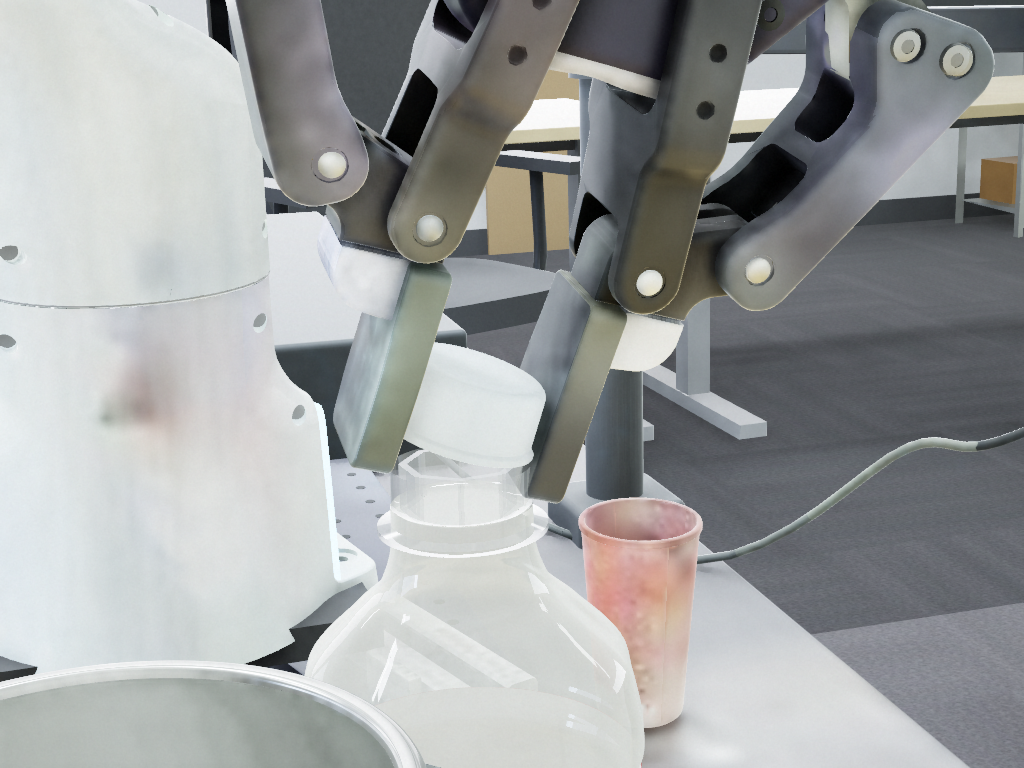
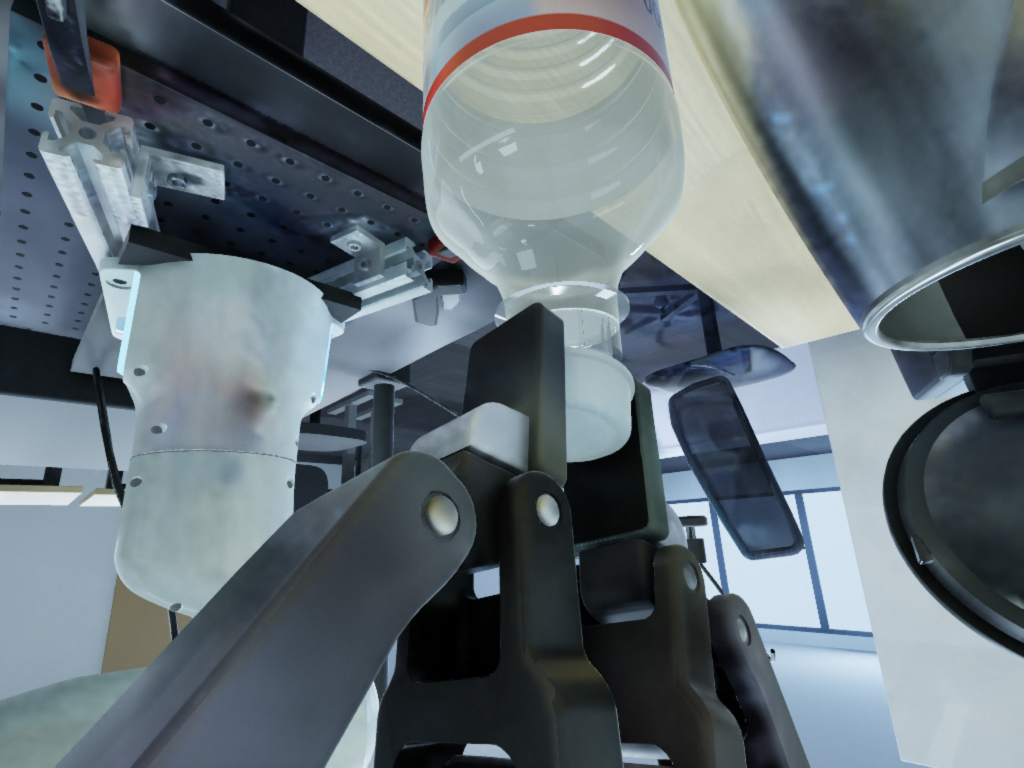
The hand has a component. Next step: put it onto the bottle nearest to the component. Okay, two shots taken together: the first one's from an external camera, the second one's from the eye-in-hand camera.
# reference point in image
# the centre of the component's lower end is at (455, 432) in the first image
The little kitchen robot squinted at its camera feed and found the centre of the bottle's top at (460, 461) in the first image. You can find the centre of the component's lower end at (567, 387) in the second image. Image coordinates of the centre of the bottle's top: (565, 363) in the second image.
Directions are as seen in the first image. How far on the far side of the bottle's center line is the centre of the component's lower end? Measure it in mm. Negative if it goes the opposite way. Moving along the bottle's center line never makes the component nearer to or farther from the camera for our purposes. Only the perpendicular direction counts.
0.3

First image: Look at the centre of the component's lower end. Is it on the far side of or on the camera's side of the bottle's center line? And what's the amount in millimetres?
far side, 0.3 mm

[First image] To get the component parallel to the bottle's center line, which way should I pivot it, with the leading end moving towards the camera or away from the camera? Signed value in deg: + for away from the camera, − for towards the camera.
-3

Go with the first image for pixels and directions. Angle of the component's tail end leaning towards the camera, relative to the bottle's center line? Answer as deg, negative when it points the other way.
3

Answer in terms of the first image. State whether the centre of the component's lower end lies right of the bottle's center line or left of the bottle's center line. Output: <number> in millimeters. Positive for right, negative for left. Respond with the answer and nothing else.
-0.8

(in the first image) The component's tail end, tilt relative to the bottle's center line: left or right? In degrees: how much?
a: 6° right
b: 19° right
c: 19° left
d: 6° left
b
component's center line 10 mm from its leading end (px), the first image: (471, 380)
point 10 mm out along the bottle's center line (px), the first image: (458, 407)
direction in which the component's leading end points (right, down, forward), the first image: [-0.30, 0.92, 0.27]
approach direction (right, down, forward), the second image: [-0.05, -0.96, 0.28]
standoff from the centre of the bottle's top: 5.3 mm
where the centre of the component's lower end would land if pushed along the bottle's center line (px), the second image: (565, 364)
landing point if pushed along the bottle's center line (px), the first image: (456, 461)
